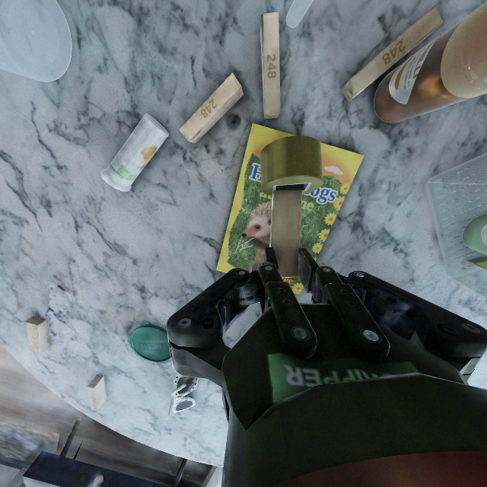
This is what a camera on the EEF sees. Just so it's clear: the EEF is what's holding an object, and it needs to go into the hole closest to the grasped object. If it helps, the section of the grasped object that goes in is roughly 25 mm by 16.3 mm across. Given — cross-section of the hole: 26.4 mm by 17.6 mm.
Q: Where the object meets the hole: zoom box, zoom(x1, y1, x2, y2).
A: zoom(230, 150, 370, 290)
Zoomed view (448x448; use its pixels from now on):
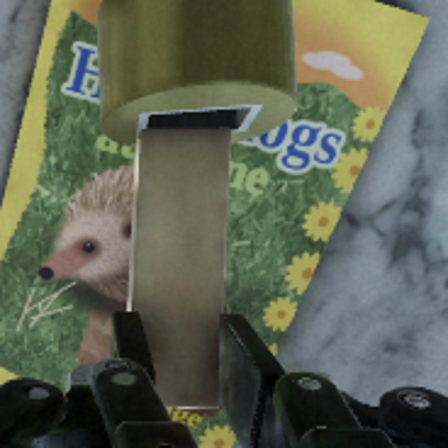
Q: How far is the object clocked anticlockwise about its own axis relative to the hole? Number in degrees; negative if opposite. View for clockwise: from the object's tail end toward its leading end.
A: -3
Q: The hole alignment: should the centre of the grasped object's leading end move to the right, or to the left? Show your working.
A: Leading end at (181, 136), hole at (195, 122)
Gap along the axis ≈ 1.4 mm
Pushed straight in, it lands at (181, 131)
Its miss has a component of 14.8 px to the left
Scale that way ≈ 3.69 px/mm
Offset = 14.8 / 3.69 = 4.0 mm
Answer: right
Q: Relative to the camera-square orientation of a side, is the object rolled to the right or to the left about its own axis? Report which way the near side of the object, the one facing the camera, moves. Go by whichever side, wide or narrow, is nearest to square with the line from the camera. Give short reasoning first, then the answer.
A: Across its leading end, its midline runs from (137, 136) to (225, 136)
Square to the camera, that would run from (137, 138) to (226, 134)
So it's rolled about 9° to the right
Answer: right
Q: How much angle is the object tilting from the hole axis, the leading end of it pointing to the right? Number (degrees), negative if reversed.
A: 3
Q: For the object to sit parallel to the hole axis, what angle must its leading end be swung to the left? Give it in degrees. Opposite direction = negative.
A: 3
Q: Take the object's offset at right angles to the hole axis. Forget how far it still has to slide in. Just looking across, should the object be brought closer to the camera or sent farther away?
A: closer
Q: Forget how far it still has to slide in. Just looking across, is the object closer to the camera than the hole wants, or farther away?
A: farther away
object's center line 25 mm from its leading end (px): (179, 223)
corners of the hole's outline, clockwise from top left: (148, 113), (252, 107), (238, 129), (145, 135)
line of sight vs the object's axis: 72°
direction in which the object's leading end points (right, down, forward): [0.03, -1.00, 0.05]
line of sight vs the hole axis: 71°
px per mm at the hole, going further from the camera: 1.2
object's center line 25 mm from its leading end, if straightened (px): (184, 223)
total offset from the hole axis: 7.7 mm
